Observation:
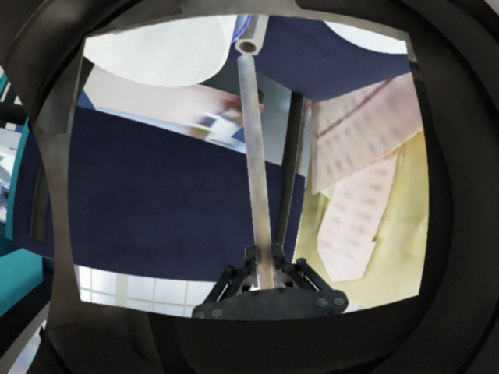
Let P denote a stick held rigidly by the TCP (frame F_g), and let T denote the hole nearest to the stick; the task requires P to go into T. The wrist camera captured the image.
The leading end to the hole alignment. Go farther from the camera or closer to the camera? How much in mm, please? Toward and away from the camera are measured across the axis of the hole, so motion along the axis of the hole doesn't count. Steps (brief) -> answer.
Leading end at (245, 58), hole at (247, 47)
Gap along the axis ≈ 12.7 mm
Pushed straight in, it lands at (248, 47)
Its miss has a component of 0.4 px farther from the camera
Scale that way ≈ 0.76 px/mm
Offset = 0.4 / 0.76 = 0.5 mm
So: Closer, 0.5 mm

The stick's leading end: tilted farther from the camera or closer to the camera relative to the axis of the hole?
Closer

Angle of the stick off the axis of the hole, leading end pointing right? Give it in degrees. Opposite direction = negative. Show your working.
Leading end at (245, 58)
50 mm back along its center line: (251, 115)
If it were straight, that would be at (232, 109)
The difference has a component of 20.1 px right
At about 1.35 px/mm, that's 20.1 / 1.35 = 14.9 mm
Its tail end leans asin(14.9 / 50) = 17° that way, so its leading end points left
So: -17

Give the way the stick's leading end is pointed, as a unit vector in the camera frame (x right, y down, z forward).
[-0.09, -0.99, -0.11]

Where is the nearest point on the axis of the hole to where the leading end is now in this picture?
(245, 57)
